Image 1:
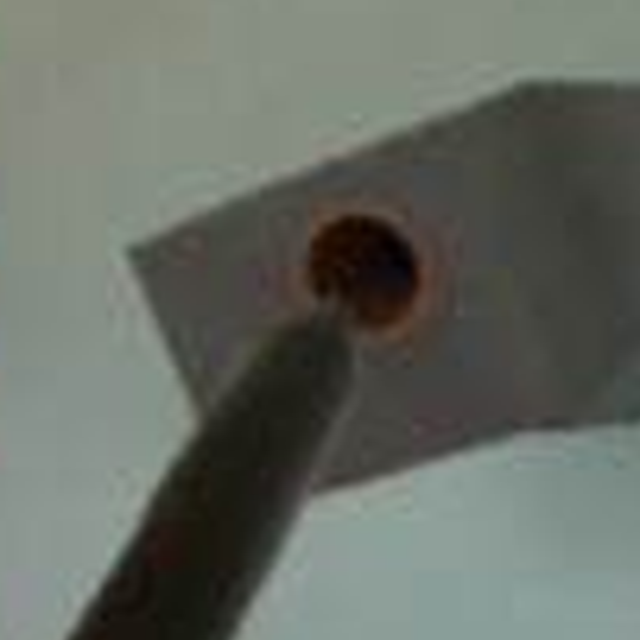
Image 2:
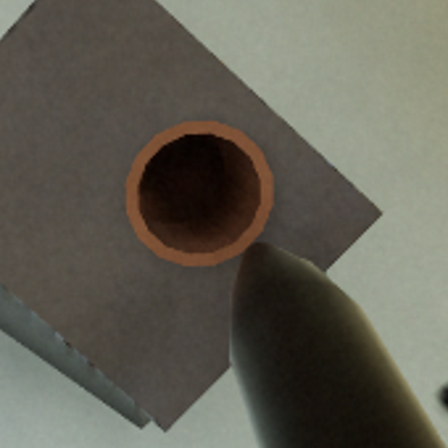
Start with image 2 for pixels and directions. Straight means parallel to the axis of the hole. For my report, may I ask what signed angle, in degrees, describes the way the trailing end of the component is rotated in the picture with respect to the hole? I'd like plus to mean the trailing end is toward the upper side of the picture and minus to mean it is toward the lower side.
-12°
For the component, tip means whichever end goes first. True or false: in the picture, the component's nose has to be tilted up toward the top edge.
False
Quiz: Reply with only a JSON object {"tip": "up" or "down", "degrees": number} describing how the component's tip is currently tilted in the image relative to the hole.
{"tip": "up", "degrees": 12}
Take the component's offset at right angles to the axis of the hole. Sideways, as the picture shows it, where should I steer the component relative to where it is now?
Further left
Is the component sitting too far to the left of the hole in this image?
No
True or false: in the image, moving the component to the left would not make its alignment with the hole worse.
True
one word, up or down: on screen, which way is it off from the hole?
down
